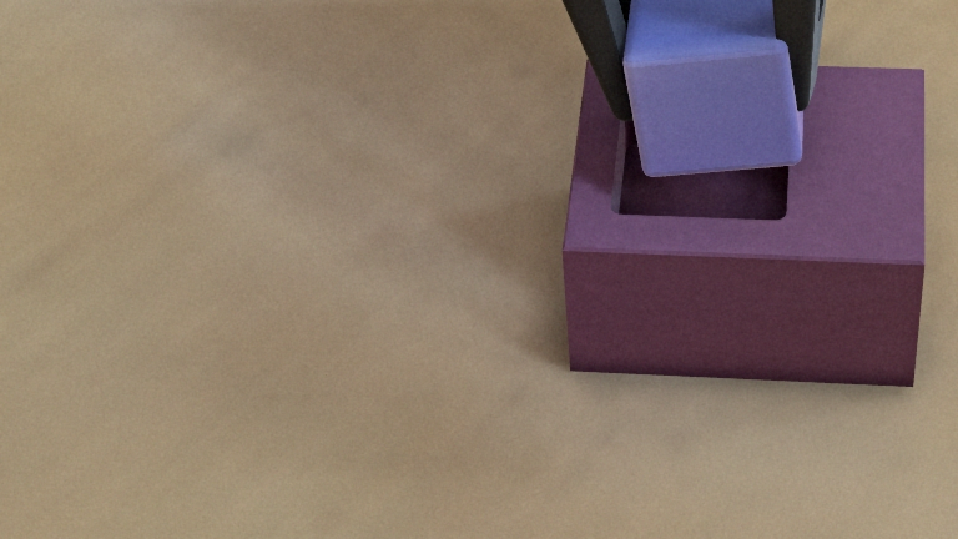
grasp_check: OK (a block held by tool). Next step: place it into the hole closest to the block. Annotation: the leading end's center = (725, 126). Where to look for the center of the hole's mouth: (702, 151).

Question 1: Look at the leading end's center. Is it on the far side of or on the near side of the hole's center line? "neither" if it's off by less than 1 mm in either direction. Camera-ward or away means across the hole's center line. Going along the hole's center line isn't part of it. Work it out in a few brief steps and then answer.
Leading end at (725, 126), hole at (702, 151)
Gap along the axis ≈ 8.1 mm
Pushed straight in, it lands at (725, 157)
Its miss has a component of 6.5 px to the near side
Scale that way ≈ 3.85 px/mm
Offset = 6.5 / 3.85 = 1.7 mm
Answer: near side
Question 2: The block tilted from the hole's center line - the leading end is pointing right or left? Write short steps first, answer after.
Leading end at (725, 126)
20 mm back along its center line: (711, 34)
If it were straight, that would be at (726, 45)
The difference has a component of 14.8 px left
At about 5.68 px/mm, that's 14.8 / 5.68 = 2.6 mm
Its tail end leans asin(2.6 / 20) = 7° that way, so its leading end points right
Answer: right
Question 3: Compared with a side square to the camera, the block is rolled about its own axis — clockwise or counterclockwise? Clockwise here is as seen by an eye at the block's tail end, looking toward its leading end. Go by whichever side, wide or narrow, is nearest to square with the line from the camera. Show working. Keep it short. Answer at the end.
Across its leading end, its midline runs from (648, 133) to (804, 119)
Square to the camera, that would run from (648, 138) to (803, 113)
So it's rolled about 7° clockwise
Answer: clockwise
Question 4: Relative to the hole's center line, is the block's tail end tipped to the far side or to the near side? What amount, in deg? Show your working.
If it were straight, the block would be seen about 45° from end-on
It's seen about 56° from end-on
Its tail end leans 56 - 45 = 11° to the far side, so its leading end points to the near side
Answer: 11° to the far side
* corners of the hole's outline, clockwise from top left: (624, 85), (792, 91), (786, 220), (609, 213)
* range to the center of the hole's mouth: 45.8 cm
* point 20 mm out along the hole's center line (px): (702, 72)
